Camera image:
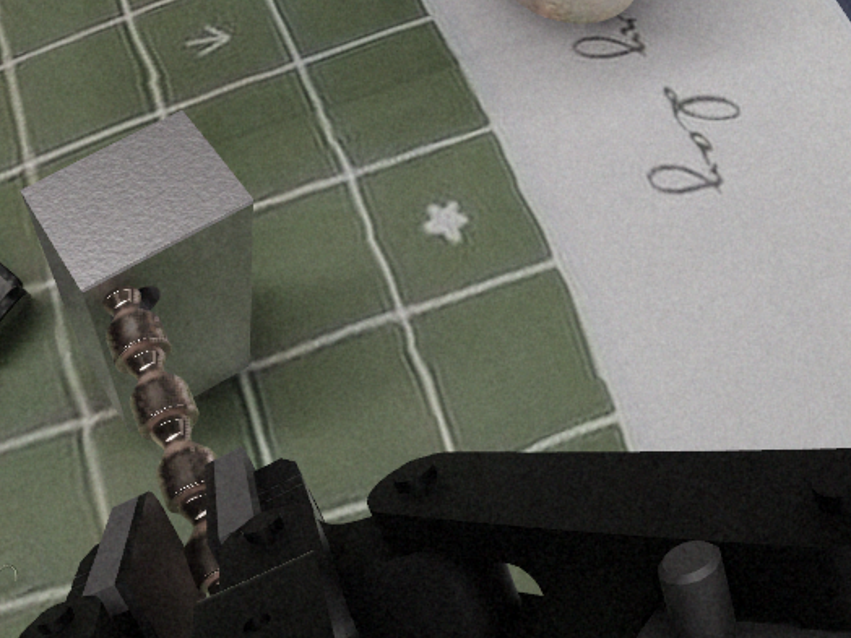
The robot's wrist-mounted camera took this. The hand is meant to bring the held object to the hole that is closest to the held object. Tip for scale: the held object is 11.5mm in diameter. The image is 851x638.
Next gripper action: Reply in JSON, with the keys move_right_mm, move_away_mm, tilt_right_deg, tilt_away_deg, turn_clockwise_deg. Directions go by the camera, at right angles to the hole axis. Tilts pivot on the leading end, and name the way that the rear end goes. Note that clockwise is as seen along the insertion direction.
{"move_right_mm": 1.6, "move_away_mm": 9.2, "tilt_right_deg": 9, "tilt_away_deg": 10, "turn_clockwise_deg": 0}
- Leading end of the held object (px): x=120, y=297
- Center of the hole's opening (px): x=135, y=305
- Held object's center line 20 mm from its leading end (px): x=150, y=375
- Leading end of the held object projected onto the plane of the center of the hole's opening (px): x=117, y=292
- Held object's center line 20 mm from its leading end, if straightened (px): x=169, y=374
